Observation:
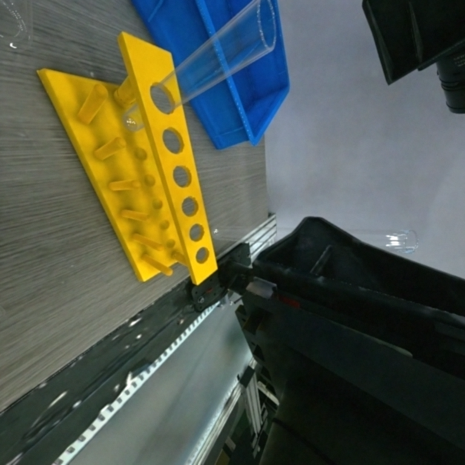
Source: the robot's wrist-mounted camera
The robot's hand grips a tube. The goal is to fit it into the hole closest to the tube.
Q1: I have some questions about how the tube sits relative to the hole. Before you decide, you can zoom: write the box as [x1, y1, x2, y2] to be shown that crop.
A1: [160, 170, 260, 270]
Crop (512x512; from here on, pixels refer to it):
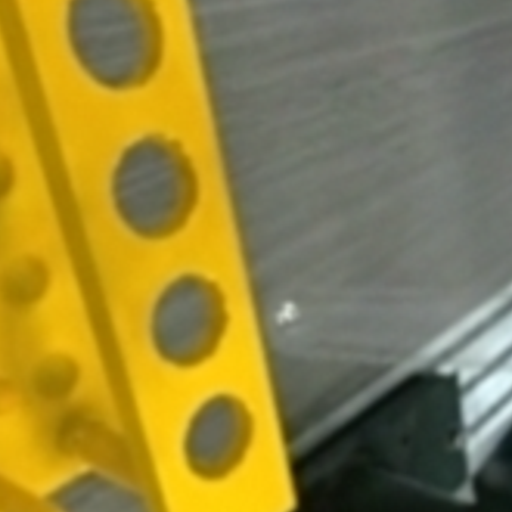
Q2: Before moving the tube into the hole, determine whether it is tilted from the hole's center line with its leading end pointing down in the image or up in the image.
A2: down
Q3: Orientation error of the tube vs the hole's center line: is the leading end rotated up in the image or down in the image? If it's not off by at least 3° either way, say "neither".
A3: down
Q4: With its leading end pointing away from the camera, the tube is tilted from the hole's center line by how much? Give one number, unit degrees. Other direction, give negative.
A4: -8
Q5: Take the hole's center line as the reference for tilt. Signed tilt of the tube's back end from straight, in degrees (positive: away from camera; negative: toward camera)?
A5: +8°
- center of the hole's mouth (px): (191, 320)
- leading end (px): (271, 320)
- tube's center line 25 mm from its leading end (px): (372, 324)
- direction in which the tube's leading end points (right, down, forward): [-0.88, -0.04, 0.48]
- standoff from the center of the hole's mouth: 24 mm
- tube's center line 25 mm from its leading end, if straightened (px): (359, 339)
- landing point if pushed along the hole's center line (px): (198, 304)
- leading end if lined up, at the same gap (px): (263, 338)
